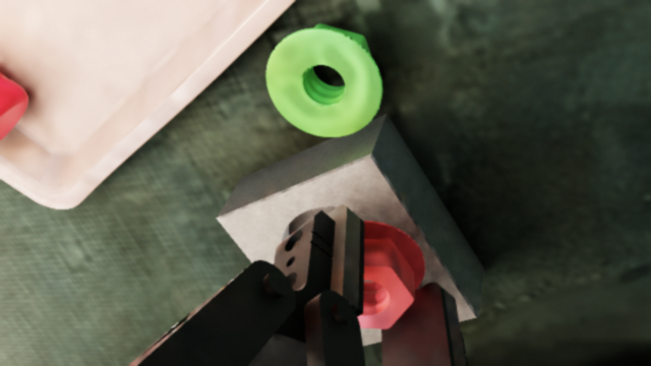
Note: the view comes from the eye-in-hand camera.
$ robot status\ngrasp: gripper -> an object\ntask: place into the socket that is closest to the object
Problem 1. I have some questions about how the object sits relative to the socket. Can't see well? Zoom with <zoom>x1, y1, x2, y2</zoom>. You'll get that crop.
<zoom>190, 6, 550, 366</zoom>
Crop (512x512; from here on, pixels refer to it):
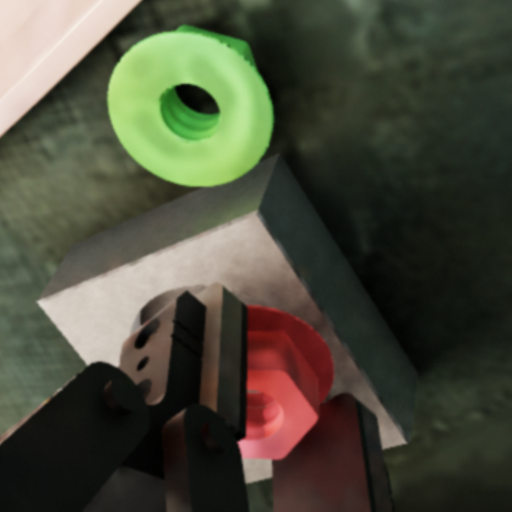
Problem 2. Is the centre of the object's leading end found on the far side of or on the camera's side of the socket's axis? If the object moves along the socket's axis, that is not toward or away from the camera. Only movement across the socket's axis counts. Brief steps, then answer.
Leading end at (250, 369), socket at (216, 359)
Gap along the axis ≈ 9.5 mm
Pushed straight in, it lands at (259, 339)
Its miss has a component of 33.3 px towards the camera
Scale that way ≈ 3.51 px/mm
Offset = 33.3 / 3.51 = 9.5 mm
Answer: Camera's side
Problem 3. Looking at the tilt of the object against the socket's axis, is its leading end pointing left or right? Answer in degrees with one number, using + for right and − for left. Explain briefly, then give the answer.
Leading end at (250, 369)
10 mm back along its center line: (248, 404)
If it were straight, that would be at (239, 403)
The difference has a component of 8.9 px right
At about 5.23 px/mm, that's 8.9 / 5.23 = 1.7 mm
Its tail end leans asin(1.7 / 10) = 10° that way, so its leading end points left
Answer: -10
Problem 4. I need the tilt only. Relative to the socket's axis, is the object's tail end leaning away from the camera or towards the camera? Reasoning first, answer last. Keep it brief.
Leading end at (250, 369)
10 mm back along its center line: (248, 404)
If it were straight, that would be at (239, 403)
The difference has a component of 1.5 px towards the camera
At about 3.7 px/mm, that's 1.5 / 3.7 = 0.4 mm
Its tail end leans asin(0.4 / 10) = 2° that way, so its leading end points away from the camera
Answer: Towards
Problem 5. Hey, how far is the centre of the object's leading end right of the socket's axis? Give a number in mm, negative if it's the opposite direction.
7.3
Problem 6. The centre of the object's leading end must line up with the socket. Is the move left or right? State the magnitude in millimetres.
Left, 7.3 mm
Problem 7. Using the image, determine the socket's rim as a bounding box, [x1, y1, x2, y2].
[130, 285, 307, 425]
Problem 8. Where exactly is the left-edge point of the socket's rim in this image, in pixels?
(130, 329)
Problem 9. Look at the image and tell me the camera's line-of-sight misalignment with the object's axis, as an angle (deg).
42°
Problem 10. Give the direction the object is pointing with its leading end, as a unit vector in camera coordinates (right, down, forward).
[0.08, -0.57, 0.81]
